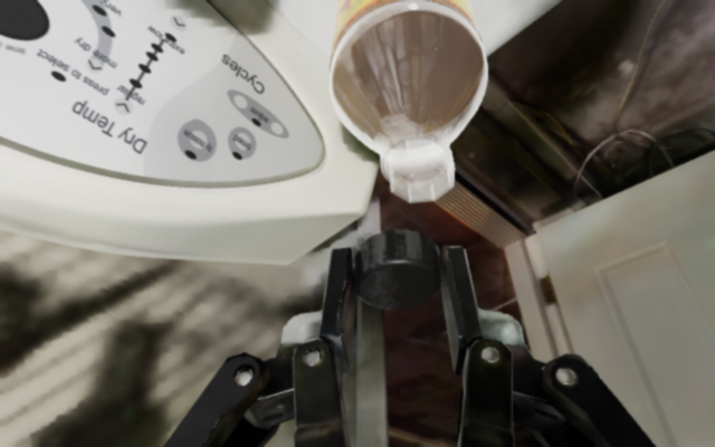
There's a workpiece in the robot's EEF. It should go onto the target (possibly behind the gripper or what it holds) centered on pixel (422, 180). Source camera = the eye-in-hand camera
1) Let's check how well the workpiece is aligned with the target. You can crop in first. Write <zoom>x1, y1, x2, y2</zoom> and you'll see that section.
<zoom>260, 90, 500, 330</zoom>
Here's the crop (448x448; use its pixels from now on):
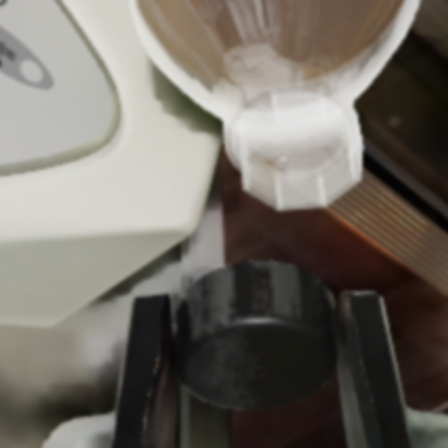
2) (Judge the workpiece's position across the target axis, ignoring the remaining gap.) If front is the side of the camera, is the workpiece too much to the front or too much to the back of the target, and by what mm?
Too much to the back, 13 mm.
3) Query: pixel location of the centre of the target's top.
(301, 169)
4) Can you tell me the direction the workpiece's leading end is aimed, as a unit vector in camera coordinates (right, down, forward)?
[0.01, -0.75, 0.66]
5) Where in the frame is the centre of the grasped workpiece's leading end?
(254, 311)
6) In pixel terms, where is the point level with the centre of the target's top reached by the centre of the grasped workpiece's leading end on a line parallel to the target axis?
(248, 219)
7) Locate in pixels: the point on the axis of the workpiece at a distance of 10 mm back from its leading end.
(256, 355)
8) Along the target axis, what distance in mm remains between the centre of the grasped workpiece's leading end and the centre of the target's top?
23 mm
